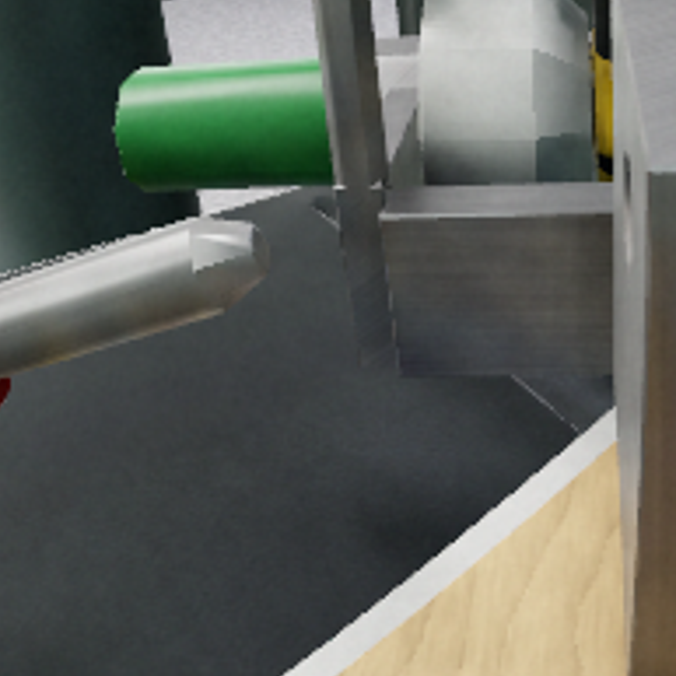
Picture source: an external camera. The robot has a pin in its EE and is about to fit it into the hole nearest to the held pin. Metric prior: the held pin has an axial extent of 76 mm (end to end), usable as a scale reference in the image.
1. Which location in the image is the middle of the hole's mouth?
(629, 217)
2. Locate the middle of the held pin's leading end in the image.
(262, 248)
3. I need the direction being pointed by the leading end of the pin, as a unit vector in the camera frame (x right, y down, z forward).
[0.95, -0.29, -0.12]
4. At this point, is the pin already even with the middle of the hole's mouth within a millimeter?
no
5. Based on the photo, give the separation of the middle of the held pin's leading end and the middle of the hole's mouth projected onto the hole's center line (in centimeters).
3.1
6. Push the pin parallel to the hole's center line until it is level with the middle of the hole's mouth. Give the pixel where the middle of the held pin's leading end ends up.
(629, 240)
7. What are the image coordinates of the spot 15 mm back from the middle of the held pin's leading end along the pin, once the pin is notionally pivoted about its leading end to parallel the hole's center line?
(106, 250)
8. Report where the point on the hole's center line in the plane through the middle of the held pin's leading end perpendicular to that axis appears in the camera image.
(257, 226)
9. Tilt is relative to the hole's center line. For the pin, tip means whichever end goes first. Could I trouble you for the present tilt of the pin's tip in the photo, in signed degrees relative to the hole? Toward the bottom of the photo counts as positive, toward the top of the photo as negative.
-16°
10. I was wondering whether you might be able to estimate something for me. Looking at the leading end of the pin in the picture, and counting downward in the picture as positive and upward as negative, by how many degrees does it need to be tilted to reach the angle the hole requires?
+16°
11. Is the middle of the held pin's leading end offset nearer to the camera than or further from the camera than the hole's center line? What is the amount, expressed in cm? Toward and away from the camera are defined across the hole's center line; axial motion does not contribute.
Can't tell exactly from this view: probably between 0.3 cm nearer and 2.4 cm further. I'd look again from closer, or from another side.
